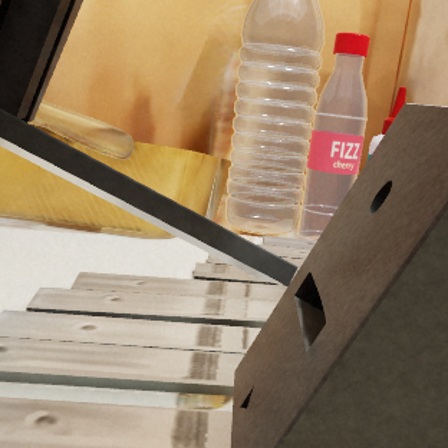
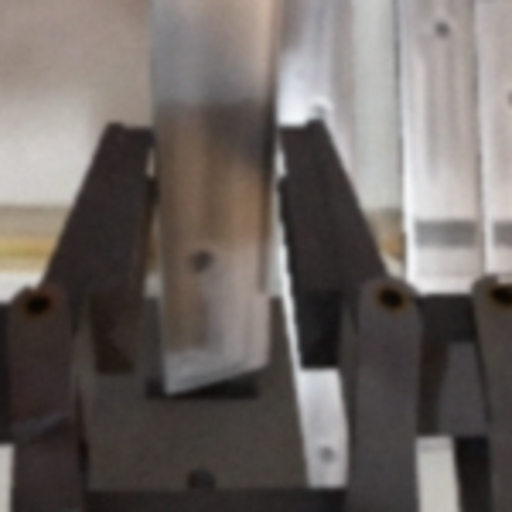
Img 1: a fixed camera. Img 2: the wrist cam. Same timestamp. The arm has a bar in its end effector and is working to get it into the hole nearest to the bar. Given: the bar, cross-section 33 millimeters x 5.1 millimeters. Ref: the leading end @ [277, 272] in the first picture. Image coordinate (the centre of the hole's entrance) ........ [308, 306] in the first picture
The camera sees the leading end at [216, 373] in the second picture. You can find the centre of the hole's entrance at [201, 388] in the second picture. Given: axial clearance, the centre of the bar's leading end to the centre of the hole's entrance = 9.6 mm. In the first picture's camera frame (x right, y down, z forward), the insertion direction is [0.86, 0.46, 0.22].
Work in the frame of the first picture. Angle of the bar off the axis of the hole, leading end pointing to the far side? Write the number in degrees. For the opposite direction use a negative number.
1.1
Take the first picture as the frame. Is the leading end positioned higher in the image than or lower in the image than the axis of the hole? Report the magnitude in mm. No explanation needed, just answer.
higher, 3 mm
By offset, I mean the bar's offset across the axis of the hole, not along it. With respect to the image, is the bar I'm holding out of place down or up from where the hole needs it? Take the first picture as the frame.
up
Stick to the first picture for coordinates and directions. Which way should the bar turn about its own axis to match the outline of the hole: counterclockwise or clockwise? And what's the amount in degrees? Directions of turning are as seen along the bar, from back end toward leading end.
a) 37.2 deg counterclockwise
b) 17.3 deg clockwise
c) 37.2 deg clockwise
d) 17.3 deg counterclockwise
b
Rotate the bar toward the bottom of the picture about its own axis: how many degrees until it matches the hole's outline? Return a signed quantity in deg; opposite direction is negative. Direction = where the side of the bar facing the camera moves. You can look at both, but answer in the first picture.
17.3
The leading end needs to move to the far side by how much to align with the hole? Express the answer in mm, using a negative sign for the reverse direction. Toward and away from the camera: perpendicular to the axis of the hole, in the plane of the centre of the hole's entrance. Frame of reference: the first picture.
-4
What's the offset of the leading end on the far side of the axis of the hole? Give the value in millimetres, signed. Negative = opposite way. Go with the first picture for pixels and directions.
4
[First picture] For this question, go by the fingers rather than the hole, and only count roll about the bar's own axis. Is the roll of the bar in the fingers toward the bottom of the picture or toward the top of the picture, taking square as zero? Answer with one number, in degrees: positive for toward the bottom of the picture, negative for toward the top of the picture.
-18.3
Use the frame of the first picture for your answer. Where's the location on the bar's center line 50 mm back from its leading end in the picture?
[73, 166]
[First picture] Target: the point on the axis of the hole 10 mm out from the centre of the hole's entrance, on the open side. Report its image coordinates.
[271, 285]
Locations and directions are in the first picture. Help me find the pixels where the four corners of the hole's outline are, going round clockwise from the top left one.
[310, 269], [328, 320], [306, 352], [294, 295]
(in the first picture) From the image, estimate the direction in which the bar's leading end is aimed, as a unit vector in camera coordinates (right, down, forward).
[0.87, 0.43, 0.23]
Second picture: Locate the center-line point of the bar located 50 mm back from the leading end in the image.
[216, 245]
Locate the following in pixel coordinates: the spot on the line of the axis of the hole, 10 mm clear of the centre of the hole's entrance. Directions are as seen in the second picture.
[201, 366]
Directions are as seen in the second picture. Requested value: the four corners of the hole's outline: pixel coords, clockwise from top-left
[145, 377], [256, 376], [258, 400], [143, 400]
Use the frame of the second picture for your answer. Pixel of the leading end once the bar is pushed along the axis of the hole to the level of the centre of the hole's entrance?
[215, 394]
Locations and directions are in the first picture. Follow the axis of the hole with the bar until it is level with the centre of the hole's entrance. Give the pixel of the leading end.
[312, 292]
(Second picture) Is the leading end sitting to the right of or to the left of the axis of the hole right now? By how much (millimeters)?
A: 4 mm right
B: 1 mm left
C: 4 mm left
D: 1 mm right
A
